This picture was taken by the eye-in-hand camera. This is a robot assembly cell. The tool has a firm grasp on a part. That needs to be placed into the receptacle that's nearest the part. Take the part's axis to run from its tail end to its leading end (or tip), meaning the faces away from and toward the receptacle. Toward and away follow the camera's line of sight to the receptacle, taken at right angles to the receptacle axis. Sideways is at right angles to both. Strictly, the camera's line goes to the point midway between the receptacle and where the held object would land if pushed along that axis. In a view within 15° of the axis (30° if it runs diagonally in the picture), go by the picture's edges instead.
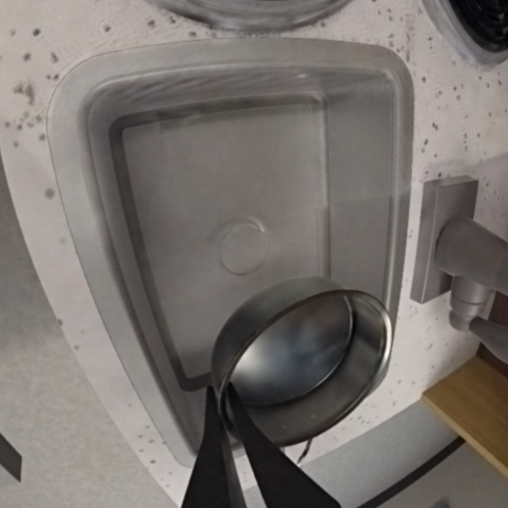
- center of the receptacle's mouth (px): [284, 299]
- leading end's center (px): [288, 348]
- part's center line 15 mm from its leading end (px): [301, 364]
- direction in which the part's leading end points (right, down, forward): [-0.47, -0.37, 0.80]
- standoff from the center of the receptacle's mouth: 18 mm
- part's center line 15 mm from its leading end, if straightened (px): [301, 365]
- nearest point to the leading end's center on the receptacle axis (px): [299, 316]
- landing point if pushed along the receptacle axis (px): [274, 330]
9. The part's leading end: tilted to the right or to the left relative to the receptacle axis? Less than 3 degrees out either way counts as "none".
none
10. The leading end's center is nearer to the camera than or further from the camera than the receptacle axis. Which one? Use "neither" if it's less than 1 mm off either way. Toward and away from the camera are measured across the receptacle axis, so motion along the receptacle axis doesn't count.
further
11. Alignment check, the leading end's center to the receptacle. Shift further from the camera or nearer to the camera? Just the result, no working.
nearer
